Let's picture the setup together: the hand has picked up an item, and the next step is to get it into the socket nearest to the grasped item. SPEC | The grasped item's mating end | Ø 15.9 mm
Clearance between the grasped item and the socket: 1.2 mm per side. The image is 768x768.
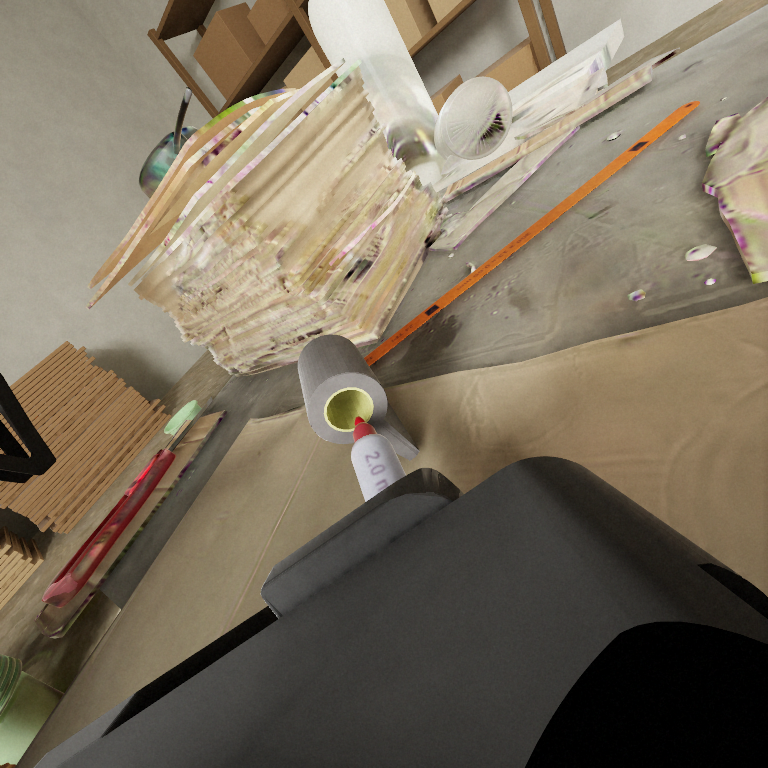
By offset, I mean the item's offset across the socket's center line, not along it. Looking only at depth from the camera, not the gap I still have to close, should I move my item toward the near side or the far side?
Toward the near side.
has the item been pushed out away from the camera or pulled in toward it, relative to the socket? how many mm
pushed out away from the camera, 4.9 mm
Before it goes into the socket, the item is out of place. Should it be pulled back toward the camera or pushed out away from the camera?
Pulled back
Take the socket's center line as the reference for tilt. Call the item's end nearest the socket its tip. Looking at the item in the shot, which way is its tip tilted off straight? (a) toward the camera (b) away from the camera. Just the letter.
a
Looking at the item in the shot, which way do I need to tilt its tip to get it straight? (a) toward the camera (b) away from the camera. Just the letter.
b
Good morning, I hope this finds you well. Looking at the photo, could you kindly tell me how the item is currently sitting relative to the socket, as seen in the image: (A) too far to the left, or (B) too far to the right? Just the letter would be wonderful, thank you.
B
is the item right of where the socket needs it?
yes
